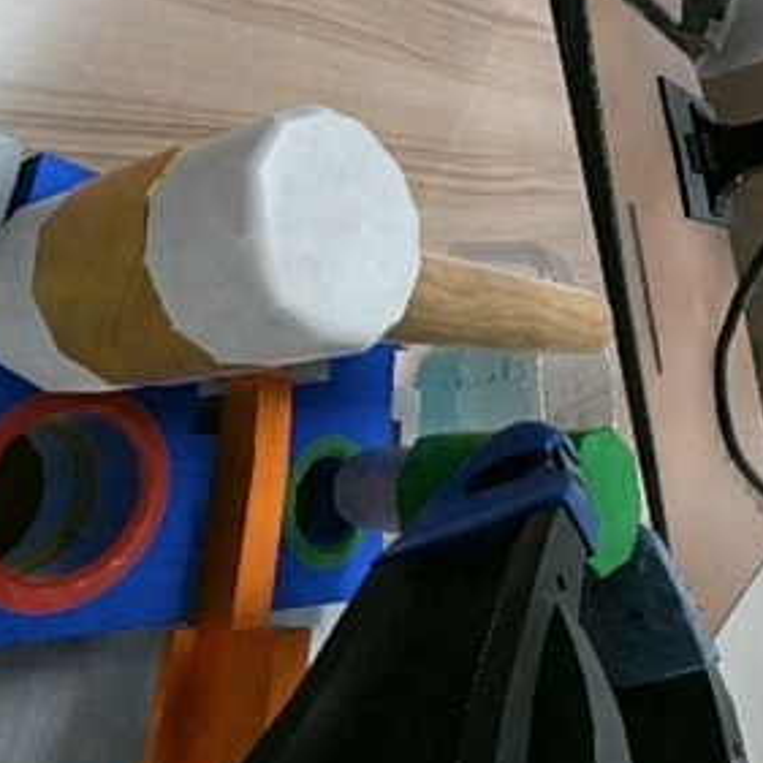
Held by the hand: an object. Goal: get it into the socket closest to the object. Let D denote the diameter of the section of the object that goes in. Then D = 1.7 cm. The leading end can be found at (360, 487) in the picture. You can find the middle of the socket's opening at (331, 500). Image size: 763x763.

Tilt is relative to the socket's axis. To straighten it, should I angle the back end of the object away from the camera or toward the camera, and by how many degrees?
Away from the camera, 8 degrees
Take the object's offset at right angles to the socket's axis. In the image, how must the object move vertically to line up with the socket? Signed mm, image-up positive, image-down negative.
-2.5 mm
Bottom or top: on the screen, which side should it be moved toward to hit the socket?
bottom
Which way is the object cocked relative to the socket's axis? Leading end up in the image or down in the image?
Up
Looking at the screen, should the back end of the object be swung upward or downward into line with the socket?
upward
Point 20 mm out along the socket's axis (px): (403, 498)
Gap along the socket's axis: 5.5 mm
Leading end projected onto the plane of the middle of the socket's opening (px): (341, 487)
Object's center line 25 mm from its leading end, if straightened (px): (453, 483)
